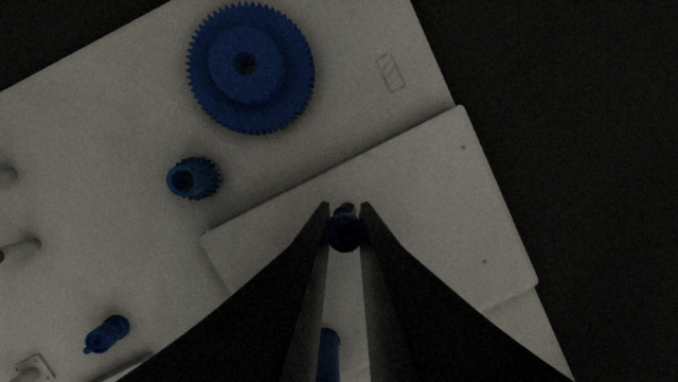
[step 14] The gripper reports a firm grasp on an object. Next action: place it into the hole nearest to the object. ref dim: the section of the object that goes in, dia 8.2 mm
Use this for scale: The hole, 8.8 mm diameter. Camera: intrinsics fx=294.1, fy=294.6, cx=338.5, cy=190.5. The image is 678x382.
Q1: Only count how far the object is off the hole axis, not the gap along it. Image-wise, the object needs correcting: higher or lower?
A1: Lower
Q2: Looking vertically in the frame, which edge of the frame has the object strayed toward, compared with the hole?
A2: The top edge
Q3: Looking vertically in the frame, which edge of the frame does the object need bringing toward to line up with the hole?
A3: The bottom edge
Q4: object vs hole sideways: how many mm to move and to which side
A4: 4 mm, right
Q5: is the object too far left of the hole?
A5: yes
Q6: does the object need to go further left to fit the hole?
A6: no
